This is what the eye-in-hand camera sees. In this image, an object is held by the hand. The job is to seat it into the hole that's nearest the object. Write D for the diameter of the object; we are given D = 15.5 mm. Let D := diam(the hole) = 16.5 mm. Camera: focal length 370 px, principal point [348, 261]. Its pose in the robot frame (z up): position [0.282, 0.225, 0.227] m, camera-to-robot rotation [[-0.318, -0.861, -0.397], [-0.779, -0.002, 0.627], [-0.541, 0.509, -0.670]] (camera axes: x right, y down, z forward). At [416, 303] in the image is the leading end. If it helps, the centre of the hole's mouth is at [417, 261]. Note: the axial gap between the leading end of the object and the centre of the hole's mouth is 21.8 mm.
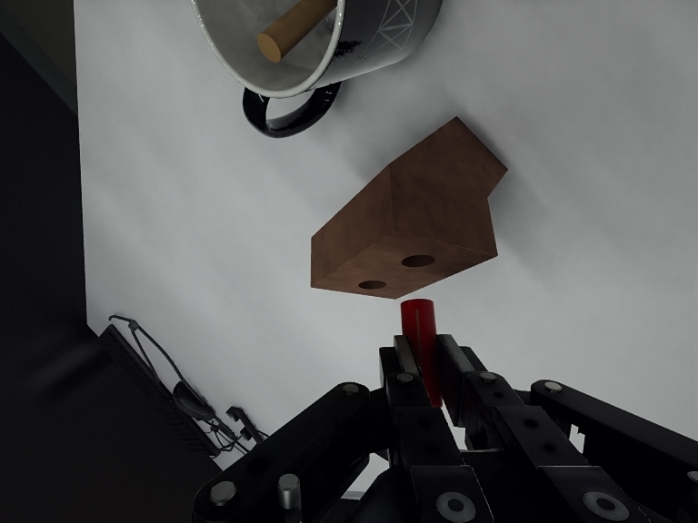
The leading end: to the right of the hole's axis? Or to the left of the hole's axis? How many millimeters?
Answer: left, 2 mm
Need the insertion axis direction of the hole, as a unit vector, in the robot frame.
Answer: [0.66, 0.25, -0.71]
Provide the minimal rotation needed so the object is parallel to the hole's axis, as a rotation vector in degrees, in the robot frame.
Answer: [0, -1, 0]
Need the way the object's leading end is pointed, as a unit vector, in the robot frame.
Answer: [0.65, 0.24, -0.72]
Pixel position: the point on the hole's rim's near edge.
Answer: [417, 255]
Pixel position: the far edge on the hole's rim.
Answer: [418, 267]
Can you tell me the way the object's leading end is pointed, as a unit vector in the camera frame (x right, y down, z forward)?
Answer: [-0.01, -0.93, 0.37]
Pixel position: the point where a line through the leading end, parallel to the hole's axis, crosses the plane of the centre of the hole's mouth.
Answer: [412, 259]
